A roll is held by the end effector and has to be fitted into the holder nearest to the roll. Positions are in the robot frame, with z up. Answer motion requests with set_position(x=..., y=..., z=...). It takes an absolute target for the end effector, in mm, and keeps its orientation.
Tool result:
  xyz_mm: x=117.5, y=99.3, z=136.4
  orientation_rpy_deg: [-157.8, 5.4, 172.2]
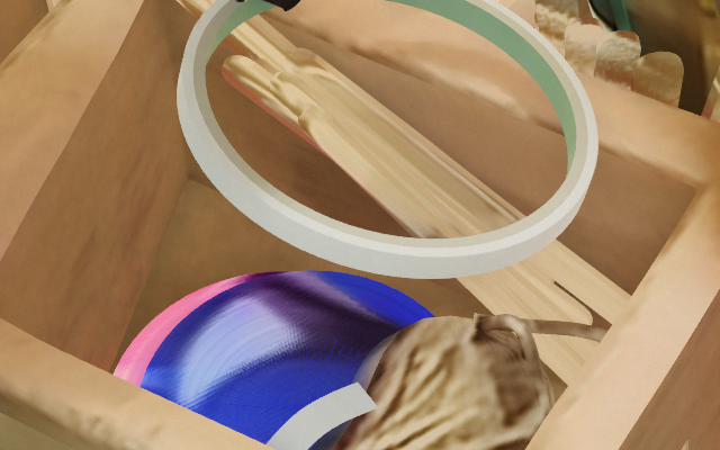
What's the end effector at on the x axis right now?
117.5
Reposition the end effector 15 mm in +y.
set_position(x=117.5, y=114.3, z=136.4)
